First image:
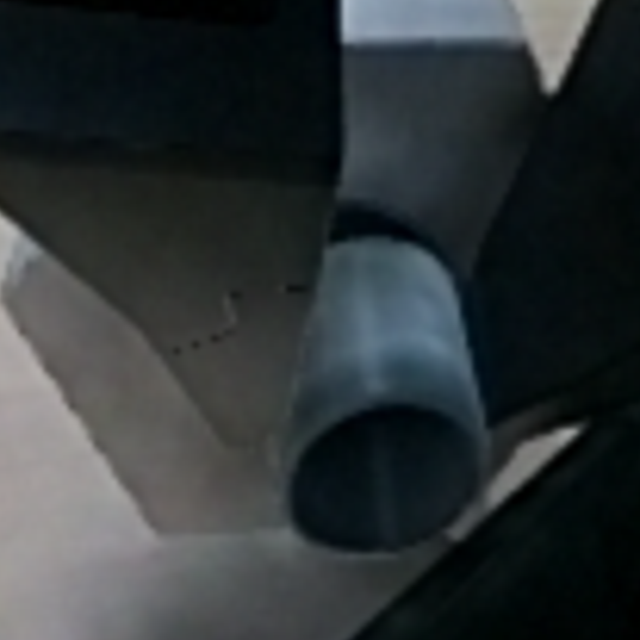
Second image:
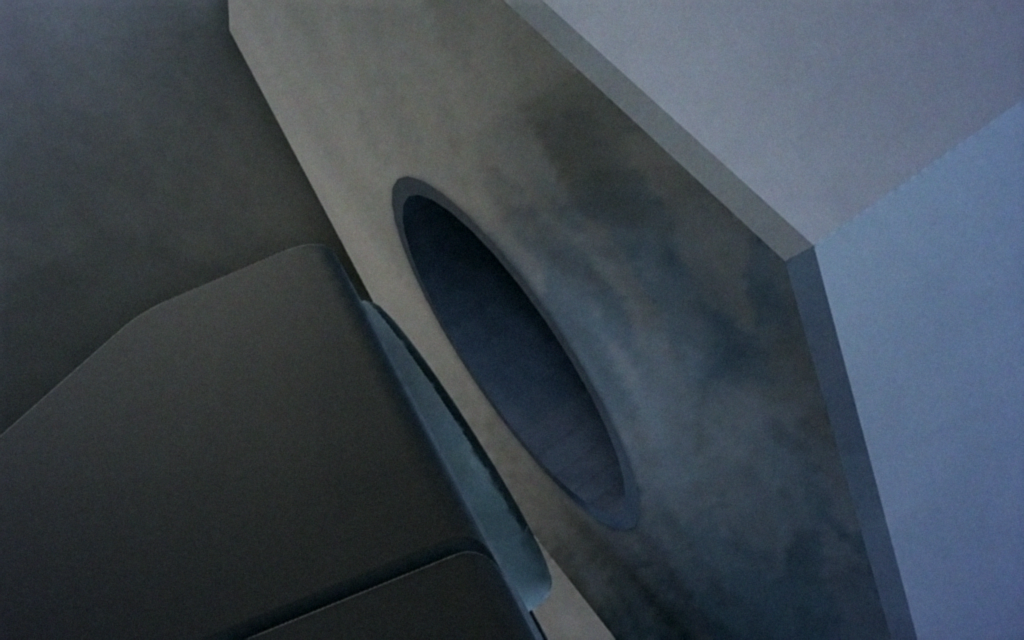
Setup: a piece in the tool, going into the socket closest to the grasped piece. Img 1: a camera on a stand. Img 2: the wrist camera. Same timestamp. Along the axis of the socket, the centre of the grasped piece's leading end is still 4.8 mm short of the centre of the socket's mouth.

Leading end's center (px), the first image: x=363, y=312
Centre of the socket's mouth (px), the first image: x=339, y=296
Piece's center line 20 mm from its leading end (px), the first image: x=382, y=466
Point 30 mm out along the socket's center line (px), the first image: x=358, y=512
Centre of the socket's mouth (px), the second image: x=507, y=357
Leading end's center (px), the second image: x=461, y=441
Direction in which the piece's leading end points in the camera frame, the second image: [0.83, -0.52, 0.18]
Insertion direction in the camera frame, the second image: [0.81, -0.53, 0.25]
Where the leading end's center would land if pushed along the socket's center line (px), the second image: x=532, y=394
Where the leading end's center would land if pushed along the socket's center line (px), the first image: x=359, y=284
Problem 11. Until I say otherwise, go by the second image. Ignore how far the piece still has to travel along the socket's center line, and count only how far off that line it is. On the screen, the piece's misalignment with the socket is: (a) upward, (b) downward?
(b) downward
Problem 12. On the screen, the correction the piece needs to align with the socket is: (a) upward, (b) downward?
(a) upward
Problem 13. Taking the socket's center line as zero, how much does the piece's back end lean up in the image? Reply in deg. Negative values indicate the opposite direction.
2
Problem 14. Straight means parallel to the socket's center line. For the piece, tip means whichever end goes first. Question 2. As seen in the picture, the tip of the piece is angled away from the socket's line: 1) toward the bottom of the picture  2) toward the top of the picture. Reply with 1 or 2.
1
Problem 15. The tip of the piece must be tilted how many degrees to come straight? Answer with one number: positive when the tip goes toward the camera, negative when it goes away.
-4°
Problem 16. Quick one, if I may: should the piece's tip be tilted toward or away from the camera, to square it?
Away
